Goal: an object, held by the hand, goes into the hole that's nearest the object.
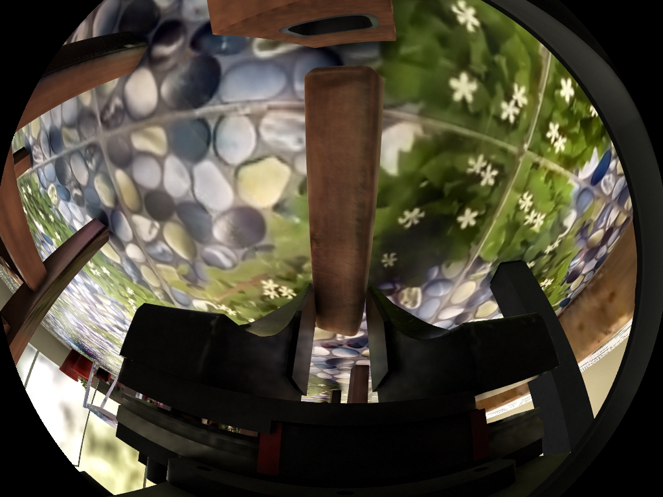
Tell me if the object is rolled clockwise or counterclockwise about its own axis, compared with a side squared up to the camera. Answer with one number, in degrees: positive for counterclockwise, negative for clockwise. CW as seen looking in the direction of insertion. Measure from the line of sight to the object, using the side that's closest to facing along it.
15
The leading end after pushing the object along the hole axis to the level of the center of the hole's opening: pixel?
(340, 26)
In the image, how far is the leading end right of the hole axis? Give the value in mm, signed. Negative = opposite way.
3.1
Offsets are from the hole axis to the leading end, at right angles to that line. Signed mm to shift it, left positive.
3.1 mm
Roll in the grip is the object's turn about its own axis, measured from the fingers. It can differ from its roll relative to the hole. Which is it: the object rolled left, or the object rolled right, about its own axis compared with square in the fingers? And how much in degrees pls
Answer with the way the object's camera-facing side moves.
Left, 17°
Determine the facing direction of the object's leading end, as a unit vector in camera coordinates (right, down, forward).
[0.01, -0.84, -0.54]
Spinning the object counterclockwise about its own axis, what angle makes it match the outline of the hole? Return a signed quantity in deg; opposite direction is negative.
-3
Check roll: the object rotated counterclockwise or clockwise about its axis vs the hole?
Counterclockwise
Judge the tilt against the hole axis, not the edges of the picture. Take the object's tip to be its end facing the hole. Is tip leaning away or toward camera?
away
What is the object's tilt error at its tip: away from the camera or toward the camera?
The tip is off by 9° away from the camera.
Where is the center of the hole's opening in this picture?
(332, 26)
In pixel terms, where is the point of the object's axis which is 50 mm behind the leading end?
(343, 181)
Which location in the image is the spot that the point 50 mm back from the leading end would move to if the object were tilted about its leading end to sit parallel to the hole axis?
(356, 175)
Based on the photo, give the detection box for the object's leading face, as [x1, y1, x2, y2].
[303, 64, 382, 76]
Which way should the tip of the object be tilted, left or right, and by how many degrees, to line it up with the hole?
Left, 7 degrees
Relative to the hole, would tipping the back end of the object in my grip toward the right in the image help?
Yes
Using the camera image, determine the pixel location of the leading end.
(345, 70)
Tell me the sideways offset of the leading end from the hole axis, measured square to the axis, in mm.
3.5 mm
